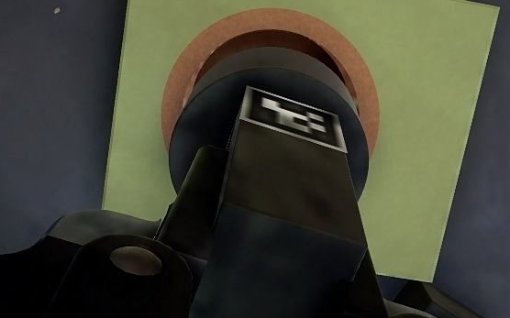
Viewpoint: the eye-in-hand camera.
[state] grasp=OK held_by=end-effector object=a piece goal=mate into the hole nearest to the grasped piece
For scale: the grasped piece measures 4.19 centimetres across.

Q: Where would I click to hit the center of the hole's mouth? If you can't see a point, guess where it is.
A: [270, 119]
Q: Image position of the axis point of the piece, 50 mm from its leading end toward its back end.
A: [263, 248]
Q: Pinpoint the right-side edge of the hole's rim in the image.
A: [359, 119]
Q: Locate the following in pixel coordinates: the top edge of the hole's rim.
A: [270, 29]
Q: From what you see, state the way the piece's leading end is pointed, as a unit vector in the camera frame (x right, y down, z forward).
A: [0.00, -0.37, 0.93]
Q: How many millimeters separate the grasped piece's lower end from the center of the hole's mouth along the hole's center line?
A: Hard to tell when looking along the axis: about 4 to 19 mm. A look from the side would settle it.
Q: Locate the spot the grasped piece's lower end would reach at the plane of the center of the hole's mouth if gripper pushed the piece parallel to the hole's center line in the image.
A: [270, 127]
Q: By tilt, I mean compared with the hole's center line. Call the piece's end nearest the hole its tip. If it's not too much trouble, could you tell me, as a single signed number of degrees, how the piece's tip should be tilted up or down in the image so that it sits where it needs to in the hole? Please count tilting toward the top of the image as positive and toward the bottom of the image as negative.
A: -10.4°
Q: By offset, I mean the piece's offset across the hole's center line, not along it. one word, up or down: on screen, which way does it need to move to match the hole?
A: up
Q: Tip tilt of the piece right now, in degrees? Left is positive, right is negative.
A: -2.2°
